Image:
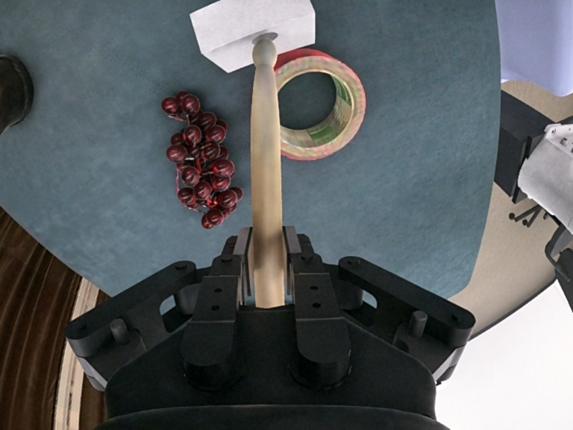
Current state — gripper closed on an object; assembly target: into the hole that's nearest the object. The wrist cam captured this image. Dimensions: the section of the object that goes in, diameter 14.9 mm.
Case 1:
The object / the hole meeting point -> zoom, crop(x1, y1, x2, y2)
crop(190, 0, 330, 140)
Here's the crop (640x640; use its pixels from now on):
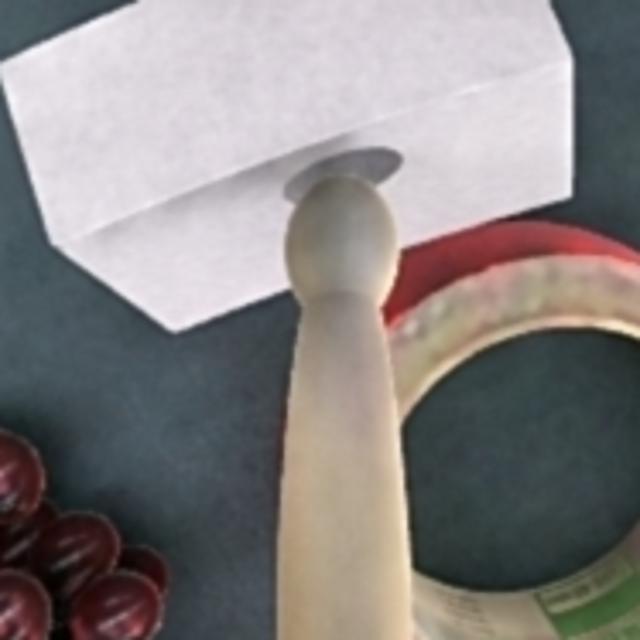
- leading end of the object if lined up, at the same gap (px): (354, 207)
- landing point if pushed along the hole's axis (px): (329, 146)
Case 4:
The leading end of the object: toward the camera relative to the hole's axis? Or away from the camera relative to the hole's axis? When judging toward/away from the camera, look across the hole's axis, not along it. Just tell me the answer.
toward
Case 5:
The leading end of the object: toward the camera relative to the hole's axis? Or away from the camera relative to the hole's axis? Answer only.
toward
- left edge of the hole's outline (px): (283, 197)
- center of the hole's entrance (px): (343, 176)
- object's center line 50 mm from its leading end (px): (342, 515)
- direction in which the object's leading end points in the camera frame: [-0.02, -1.00, -0.03]
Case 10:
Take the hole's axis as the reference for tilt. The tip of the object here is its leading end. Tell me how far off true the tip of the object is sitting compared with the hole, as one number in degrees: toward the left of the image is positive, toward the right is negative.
-16°
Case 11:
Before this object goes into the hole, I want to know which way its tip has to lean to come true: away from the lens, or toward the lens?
Toward the lens
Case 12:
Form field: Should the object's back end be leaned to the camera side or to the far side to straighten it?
The back end should be leaned 13° to the far side.
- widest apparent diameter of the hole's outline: 126 px
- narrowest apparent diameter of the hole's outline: 45 px
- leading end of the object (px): (341, 178)
